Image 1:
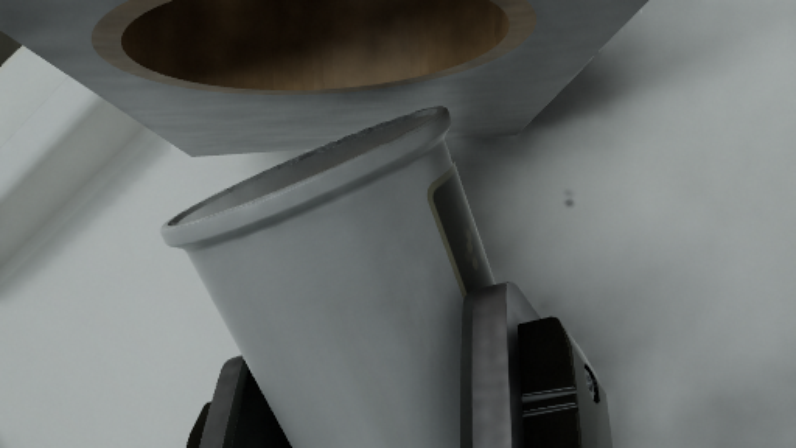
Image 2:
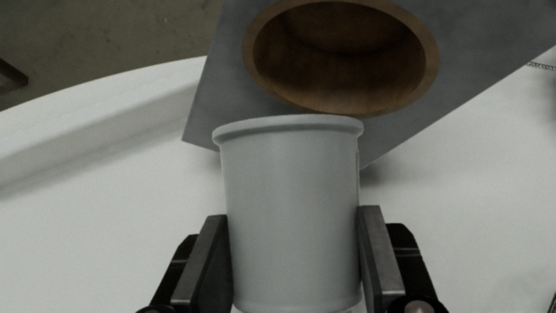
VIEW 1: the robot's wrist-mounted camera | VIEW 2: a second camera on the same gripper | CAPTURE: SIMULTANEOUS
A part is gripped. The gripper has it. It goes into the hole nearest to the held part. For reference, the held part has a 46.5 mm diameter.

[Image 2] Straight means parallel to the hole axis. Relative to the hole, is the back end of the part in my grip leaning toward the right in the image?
Yes

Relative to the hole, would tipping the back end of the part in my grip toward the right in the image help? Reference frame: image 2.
No

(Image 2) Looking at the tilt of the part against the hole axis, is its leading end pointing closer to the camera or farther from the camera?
Closer

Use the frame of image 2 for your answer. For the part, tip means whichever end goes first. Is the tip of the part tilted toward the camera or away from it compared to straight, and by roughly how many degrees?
Toward the camera, 19°

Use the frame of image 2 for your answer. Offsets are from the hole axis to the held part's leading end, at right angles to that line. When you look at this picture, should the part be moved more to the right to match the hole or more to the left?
right

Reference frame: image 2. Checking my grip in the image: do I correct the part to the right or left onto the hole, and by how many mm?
Right, 11.0 mm

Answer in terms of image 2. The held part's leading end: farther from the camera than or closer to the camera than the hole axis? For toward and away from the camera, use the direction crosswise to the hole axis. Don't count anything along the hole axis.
Farther
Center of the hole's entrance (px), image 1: (319, 45)
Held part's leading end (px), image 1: (303, 164)
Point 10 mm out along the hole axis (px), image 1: (325, 123)
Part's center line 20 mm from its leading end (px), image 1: (355, 282)
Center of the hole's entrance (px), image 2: (335, 67)
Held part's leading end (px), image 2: (287, 129)
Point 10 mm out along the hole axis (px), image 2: (331, 97)
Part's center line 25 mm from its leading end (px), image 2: (292, 210)
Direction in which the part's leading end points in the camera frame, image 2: [-0.06, -0.99, 0.11]
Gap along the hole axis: 11.9 mm
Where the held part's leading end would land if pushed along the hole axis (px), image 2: (293, 98)
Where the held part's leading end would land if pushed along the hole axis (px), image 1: (298, 86)

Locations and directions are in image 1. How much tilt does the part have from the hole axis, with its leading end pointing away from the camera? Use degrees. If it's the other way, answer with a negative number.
-13

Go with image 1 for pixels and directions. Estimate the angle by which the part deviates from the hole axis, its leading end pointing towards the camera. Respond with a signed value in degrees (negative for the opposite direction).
13

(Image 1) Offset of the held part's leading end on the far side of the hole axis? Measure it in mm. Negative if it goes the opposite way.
21.5

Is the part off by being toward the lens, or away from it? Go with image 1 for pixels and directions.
Away from the lens, 21.5 mm.
